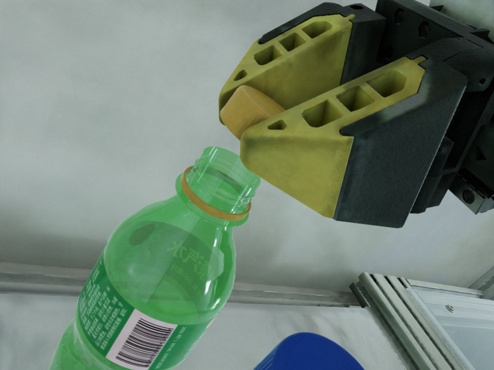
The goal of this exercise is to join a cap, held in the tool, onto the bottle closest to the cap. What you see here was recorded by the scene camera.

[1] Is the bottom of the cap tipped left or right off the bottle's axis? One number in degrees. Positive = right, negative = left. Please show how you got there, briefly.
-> Bottom at (252, 134)
10 mm back along its center line: (267, 114)
If it were straight, that would be at (265, 112)
The difference has a component of 2.6 px right
At about 2.66 px/mm, that's 2.6 / 2.66 = 1.0 mm
Its tail end leans asin(1.0 / 10) = 6° that way, so its bottom points left
Answer: -6
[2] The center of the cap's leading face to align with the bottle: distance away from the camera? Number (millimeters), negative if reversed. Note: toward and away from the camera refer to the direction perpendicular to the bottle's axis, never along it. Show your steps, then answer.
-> Bottom at (252, 134), bottle at (232, 166)
Gap along the axis ≈ 12.2 mm
Pushed straight on, it lands at (237, 159)
Its miss has a component of 8.5 px away from the camera
Scale that way ≈ 1.03 px/mm
Offset = 8.5 / 1.03 = 8.3 mm
Answer: -8.3
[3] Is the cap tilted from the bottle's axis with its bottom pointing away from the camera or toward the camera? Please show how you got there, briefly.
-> Bottom at (252, 134)
10 mm back along its center line: (267, 114)
If it were straight, that would be at (265, 112)
The difference has a component of 0.2 px away from the camera
At about 0.7 px/mm, that's 0.2 / 0.7 = 0.3 mm
Its tail end leans asin(0.3 / 10) = 2° that way, so its bottom points toward the camera
Answer: Toward
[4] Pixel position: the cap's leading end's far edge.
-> (257, 125)
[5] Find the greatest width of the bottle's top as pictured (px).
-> 65
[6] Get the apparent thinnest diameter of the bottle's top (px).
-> 27
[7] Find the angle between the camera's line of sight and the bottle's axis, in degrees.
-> 66
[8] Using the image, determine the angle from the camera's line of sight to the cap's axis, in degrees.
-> 73
